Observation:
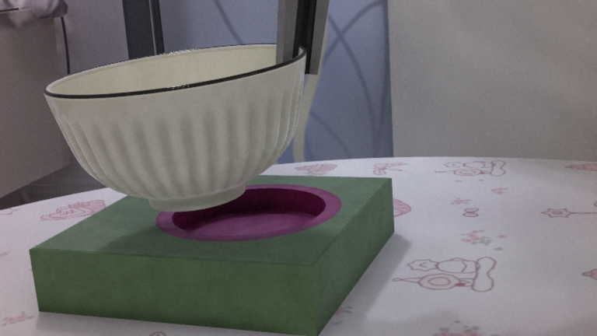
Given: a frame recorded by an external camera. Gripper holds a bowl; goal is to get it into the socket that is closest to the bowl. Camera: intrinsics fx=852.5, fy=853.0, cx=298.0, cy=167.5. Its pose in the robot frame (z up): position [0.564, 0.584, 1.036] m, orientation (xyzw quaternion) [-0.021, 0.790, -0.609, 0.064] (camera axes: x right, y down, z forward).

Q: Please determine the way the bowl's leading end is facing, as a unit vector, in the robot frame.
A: [-0.05, -0.02, -1.00]

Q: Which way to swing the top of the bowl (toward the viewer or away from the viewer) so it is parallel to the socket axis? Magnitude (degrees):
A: away, 1 deg

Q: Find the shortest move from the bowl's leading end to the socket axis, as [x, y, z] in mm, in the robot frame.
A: [-18.8, -27.0, 0.0]

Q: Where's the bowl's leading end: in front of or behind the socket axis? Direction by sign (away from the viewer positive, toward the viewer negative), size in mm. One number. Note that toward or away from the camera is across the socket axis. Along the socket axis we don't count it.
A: -22.1

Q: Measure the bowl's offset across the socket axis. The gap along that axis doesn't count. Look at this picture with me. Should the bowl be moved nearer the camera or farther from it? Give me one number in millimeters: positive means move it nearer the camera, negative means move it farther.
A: -22.1 mm

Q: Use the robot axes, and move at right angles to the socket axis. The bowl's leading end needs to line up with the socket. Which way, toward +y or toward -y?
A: -y

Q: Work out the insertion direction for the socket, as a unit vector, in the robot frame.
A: [0.00, 0.00, -1.00]

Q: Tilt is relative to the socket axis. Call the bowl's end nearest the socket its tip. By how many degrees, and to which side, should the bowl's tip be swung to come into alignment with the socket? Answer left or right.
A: 3 degrees, left

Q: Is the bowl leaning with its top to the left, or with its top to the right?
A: Top to the left

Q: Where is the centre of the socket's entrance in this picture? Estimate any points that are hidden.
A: [249, 209]

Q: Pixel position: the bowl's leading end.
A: [197, 195]

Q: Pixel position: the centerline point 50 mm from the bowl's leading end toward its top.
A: [180, 93]

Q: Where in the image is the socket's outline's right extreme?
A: [325, 201]

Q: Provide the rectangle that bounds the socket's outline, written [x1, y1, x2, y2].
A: [171, 188, 325, 235]

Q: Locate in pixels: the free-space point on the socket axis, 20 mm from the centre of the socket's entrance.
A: [245, 172]

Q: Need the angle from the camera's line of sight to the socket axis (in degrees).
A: 73 deg

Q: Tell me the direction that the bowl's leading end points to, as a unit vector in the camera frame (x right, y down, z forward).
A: [0.13, 0.96, 0.26]

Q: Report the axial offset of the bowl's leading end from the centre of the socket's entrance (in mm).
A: 16.5 mm

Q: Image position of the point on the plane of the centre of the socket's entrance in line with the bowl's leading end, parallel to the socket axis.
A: [201, 228]

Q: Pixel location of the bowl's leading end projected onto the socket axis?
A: [246, 178]
